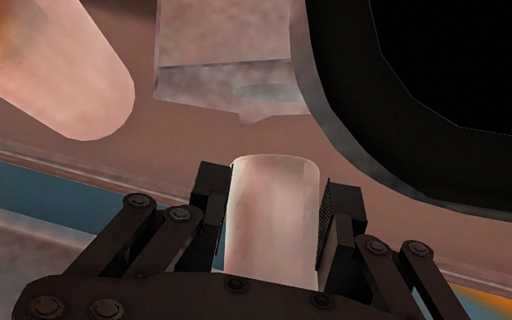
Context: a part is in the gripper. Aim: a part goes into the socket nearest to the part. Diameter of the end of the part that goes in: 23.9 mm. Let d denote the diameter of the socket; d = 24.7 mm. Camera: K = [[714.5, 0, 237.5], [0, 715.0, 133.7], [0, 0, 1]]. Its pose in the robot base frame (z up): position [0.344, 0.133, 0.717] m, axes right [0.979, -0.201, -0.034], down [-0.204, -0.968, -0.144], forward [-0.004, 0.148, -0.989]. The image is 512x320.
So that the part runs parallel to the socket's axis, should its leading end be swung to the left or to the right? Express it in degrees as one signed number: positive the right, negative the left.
-1
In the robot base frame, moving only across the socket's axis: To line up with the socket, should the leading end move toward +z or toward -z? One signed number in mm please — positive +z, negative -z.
0.1
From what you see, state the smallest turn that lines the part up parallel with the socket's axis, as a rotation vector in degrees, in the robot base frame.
[7, -2, 1]
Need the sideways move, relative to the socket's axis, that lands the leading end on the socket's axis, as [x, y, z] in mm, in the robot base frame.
[0.7, -0.2, 0.1]
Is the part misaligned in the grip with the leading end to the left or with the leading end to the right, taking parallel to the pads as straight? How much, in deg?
Left, 7°
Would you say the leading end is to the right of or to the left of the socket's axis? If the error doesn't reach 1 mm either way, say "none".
none
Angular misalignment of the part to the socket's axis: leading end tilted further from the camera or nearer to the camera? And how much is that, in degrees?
Further, 7°
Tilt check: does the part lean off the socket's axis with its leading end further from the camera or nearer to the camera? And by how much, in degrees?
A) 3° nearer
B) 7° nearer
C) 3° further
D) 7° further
D
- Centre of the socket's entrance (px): (278, 93)
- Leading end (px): (274, 163)
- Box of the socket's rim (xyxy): [232, 83, 324, 102]
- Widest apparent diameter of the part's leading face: 90 px
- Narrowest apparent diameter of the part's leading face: 20 px
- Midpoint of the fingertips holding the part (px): (274, 193)
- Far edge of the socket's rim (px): (278, 102)
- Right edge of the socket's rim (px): (325, 94)
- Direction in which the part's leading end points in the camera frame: [0.05, -0.96, 0.26]
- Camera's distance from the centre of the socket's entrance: 19.3 cm
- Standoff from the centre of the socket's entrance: 19.1 mm
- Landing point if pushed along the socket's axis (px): (276, 93)
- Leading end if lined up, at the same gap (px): (276, 163)
